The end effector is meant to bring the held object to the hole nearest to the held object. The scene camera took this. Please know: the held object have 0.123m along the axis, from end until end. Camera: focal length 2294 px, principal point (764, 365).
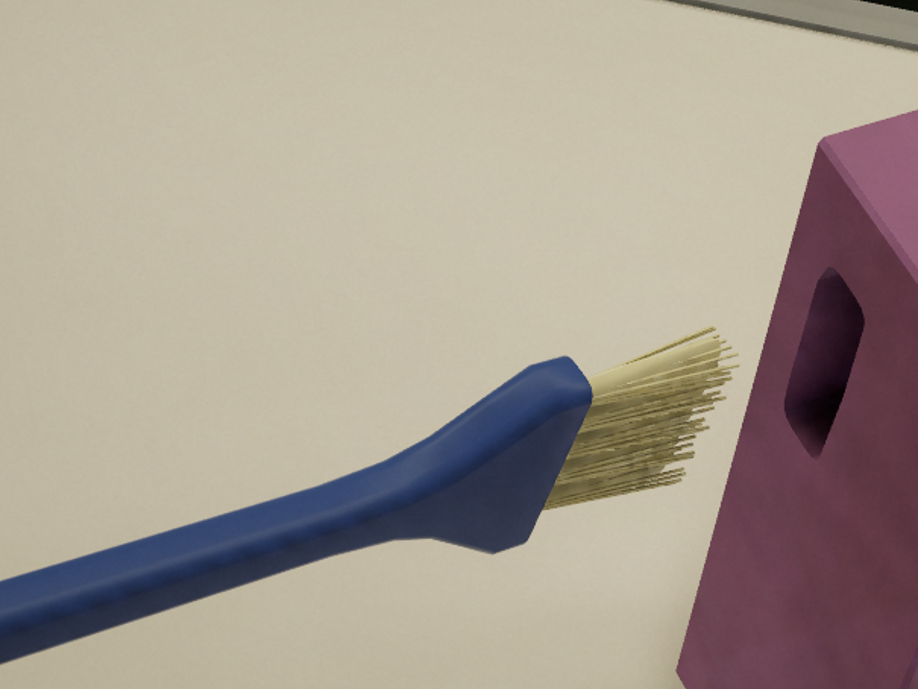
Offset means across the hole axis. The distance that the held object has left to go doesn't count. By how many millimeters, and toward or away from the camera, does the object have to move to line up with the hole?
2.8 mm away from the camera.

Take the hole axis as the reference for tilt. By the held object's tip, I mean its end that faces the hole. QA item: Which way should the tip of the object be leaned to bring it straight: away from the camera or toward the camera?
The tip should be leaned 14° toward the camera.
